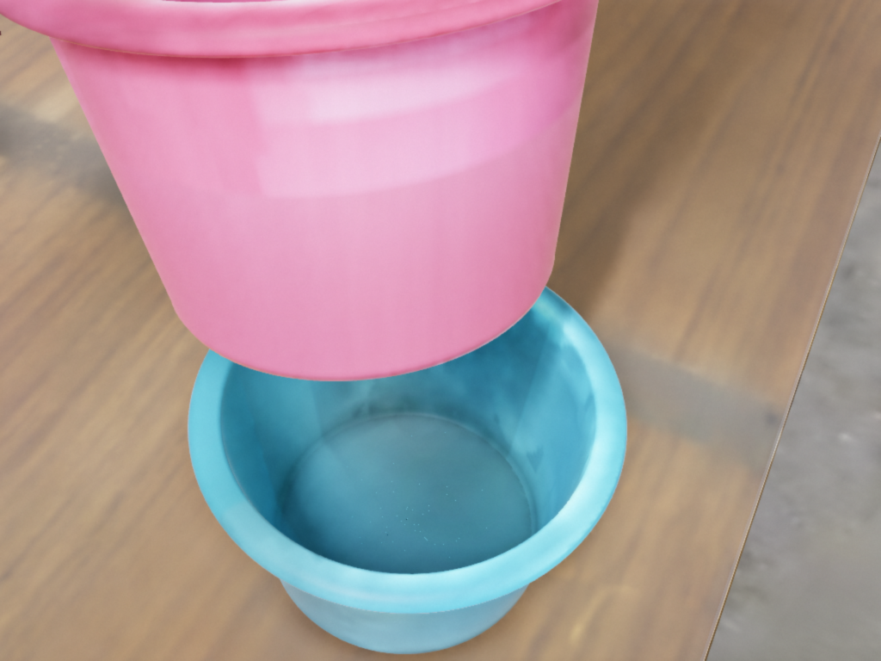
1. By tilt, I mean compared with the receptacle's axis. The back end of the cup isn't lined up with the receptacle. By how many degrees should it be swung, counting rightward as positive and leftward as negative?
+5°
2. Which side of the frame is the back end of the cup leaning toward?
Left
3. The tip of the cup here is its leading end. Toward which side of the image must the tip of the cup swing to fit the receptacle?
Left
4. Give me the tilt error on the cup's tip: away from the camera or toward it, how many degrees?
Toward the camera, 13°
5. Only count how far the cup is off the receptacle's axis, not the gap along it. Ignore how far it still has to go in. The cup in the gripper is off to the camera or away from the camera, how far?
To the camera, 3.1 mm.
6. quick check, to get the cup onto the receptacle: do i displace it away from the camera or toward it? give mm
away from the camera, 3.1 mm
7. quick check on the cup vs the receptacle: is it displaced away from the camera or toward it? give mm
toward the camera, 3.1 mm
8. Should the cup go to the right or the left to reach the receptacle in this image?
The right
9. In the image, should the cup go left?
No
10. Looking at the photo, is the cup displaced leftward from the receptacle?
Yes
